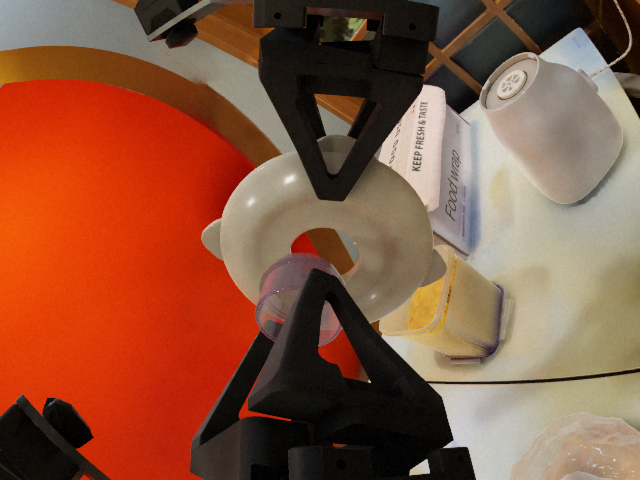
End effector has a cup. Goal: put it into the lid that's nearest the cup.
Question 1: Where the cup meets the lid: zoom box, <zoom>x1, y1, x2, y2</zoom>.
<zoom>120, 60, 460, 400</zoom>
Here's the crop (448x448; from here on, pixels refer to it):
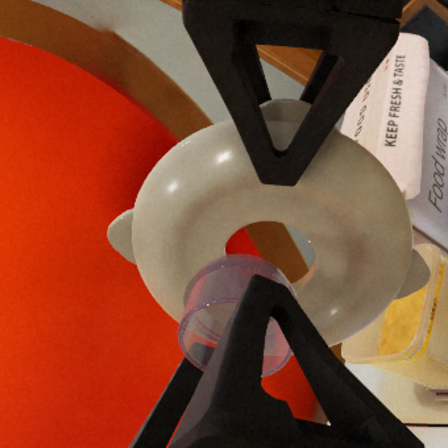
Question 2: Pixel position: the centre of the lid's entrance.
x=268, y=269
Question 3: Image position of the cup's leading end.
x=242, y=293
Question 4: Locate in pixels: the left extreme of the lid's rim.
x=172, y=255
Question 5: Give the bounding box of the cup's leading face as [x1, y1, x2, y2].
[194, 253, 290, 328]
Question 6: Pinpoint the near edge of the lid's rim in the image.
x=282, y=181
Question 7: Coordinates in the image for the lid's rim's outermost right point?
x=363, y=281
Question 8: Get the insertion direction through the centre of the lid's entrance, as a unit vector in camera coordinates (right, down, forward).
[0.07, -0.54, 0.84]
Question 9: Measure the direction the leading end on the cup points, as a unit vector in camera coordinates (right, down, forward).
[0.06, -0.53, 0.85]
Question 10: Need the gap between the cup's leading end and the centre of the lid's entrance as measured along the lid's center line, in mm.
24.5
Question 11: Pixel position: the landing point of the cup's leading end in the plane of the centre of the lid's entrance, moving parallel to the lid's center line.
x=248, y=259
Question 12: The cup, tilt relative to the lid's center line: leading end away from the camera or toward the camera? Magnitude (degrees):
1 degree away
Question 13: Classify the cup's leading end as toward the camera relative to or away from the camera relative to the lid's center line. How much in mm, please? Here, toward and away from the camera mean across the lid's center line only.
4.1 mm toward
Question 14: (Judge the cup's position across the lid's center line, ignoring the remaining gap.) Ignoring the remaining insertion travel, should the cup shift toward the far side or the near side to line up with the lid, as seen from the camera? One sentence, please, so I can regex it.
It should shift toward the far side.
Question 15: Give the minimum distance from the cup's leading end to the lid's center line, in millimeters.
10.7
